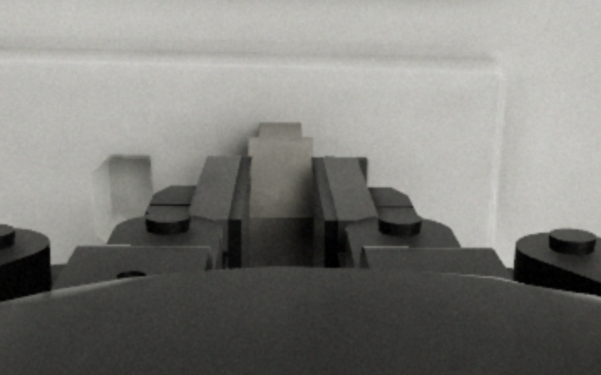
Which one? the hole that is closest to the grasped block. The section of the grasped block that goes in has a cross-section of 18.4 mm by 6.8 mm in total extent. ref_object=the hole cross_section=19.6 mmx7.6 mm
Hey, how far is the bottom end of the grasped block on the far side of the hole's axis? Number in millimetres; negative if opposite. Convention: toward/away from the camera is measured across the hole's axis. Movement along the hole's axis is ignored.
-5

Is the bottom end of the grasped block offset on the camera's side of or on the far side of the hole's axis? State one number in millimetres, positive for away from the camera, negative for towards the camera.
-5

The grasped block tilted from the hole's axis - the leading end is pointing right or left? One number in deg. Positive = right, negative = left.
-6

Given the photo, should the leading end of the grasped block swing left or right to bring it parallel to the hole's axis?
Right

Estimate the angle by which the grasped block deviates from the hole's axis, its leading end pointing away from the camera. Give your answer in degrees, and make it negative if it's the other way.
1
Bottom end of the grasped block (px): (280, 175)
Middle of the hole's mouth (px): (344, 210)
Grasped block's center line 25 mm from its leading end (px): (281, 246)
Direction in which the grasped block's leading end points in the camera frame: [-0.04, -0.43, 0.90]
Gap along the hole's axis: 1 mm
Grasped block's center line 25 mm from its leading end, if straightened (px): (264, 247)
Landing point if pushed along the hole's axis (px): (281, 172)
